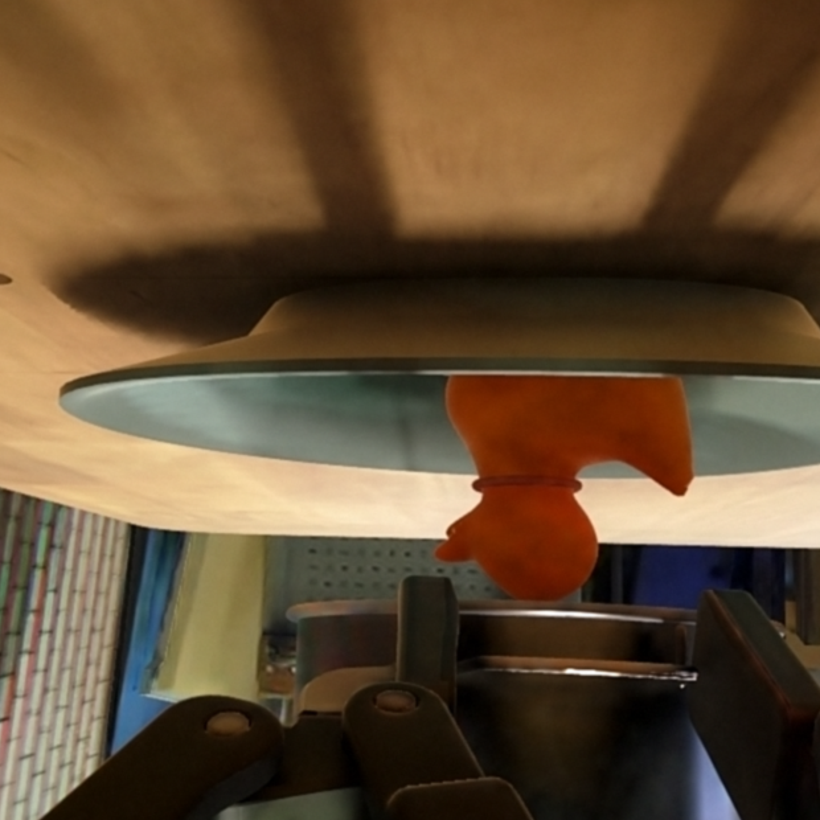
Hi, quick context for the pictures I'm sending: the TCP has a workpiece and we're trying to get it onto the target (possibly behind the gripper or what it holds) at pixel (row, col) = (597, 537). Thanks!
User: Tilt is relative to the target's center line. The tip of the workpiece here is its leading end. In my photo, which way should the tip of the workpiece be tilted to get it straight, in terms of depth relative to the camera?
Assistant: Toward the camera
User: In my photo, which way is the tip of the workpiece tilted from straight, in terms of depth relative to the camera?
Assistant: Away from the camera
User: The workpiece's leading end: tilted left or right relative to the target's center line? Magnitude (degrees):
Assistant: 0°
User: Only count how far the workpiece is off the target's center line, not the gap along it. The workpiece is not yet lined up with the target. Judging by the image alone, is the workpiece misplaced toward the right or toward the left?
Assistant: Toward the left
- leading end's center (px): (528, 618)
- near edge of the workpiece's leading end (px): (526, 597)
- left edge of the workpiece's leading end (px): (289, 611)
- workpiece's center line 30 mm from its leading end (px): (527, 777)
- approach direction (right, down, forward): [0.03, -0.98, 0.18]
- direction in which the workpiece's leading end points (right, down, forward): [0.04, -0.97, 0.24]
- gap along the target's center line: 4 mm
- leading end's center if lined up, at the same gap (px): (537, 619)
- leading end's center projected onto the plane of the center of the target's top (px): (528, 597)
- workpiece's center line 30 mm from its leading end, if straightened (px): (527, 776)
